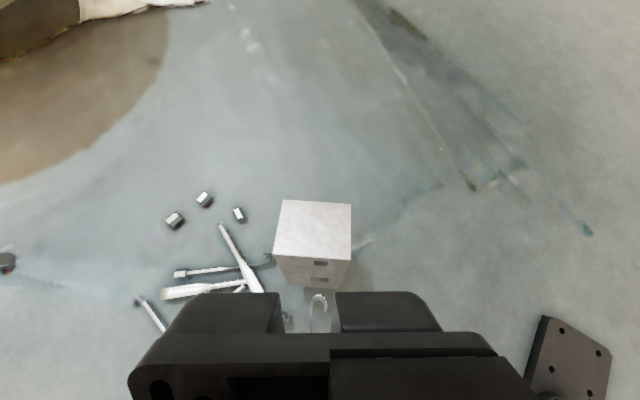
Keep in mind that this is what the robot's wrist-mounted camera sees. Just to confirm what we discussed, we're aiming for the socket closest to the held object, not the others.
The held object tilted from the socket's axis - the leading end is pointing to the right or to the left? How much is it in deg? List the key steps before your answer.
Leading end at (318, 295)
20 mm back along its center line: (318, 326)
If it were straight, that would be at (316, 327)
The difference has a component of 2.4 px to the right
At about 1.47 px/mm, that's 2.4 / 1.47 = 1.6 mm
Its back end leans asin(1.6 / 20) = 5° that way, so its leading end points to the left
Answer: Left, 5°
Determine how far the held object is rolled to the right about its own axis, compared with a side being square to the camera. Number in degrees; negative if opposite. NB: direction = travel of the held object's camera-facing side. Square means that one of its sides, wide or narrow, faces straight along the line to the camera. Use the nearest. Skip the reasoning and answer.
2
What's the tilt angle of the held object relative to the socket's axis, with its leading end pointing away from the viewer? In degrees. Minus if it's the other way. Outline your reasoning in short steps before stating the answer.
If it were straight, the held object would be seen about 81° from end-on
It's seen about 71° from end-on
Its back end leans 81 - 71 = 10° toward the viewer, so its leading end points away from the viewer
Answer: 10
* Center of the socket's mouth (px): (319, 279)
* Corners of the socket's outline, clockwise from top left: (310, 276), (329, 278), (329, 282), (310, 280)
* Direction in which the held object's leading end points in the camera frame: [-0.01, -0.73, 0.68]
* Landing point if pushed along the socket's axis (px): (319, 278)
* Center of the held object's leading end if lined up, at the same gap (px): (318, 296)
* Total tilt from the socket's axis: 11°
